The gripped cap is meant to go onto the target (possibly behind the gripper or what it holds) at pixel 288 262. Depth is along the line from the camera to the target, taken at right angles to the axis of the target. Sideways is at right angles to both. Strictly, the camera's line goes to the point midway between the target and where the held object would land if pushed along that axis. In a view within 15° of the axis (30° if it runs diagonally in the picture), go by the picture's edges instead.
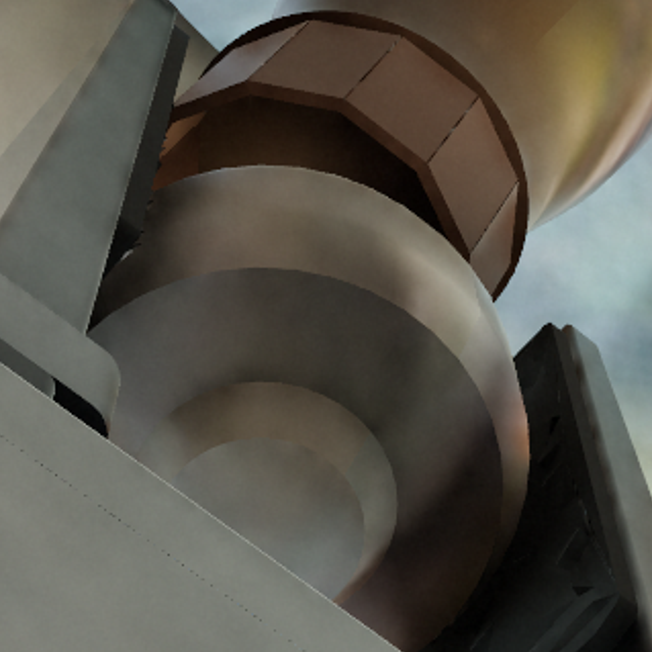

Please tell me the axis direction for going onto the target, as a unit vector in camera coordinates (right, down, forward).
[0.30, -0.39, 0.87]
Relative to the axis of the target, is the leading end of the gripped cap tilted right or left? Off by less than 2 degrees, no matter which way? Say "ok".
left
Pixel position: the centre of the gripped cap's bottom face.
(267, 387)
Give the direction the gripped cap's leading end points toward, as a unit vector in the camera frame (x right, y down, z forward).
[-0.05, -0.31, 0.95]
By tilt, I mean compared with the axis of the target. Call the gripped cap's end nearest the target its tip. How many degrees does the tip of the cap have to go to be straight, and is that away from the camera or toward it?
17°, toward the camera
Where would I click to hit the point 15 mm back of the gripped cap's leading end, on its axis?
(263, 465)
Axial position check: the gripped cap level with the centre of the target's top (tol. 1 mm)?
no
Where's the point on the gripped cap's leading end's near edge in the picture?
(398, 197)
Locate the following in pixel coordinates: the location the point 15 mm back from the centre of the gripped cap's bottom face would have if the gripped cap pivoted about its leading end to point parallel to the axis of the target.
(198, 478)
